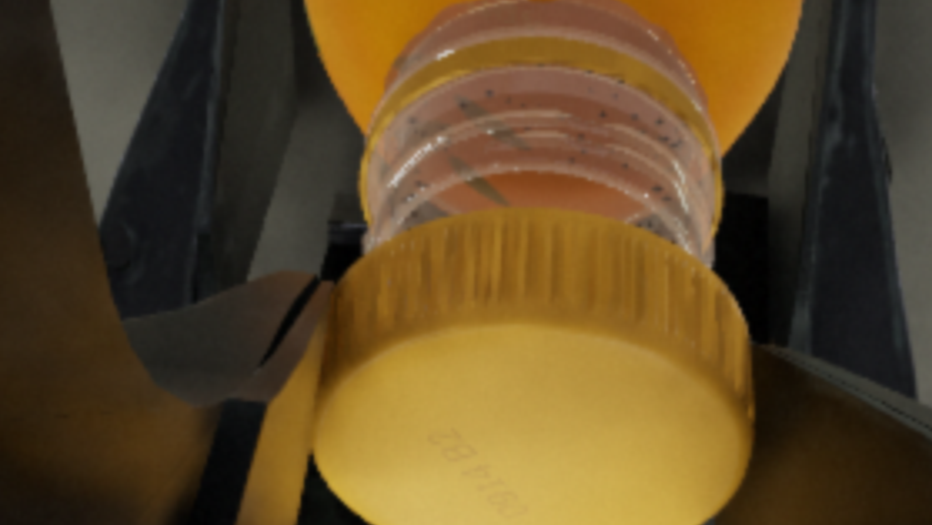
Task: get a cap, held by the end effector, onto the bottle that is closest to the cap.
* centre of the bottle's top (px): (536, 284)
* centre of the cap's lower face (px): (534, 357)
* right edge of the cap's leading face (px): (747, 367)
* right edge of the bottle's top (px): (702, 293)
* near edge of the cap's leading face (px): (542, 205)
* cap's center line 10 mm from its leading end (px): (530, 444)
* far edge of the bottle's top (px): (530, 387)
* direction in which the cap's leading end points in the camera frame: [0.02, -0.79, 0.62]
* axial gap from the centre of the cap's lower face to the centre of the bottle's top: 14 mm

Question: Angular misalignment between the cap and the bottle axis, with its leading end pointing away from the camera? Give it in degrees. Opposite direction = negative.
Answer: -0.9

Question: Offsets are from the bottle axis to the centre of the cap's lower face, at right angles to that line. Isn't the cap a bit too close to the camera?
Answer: Yes
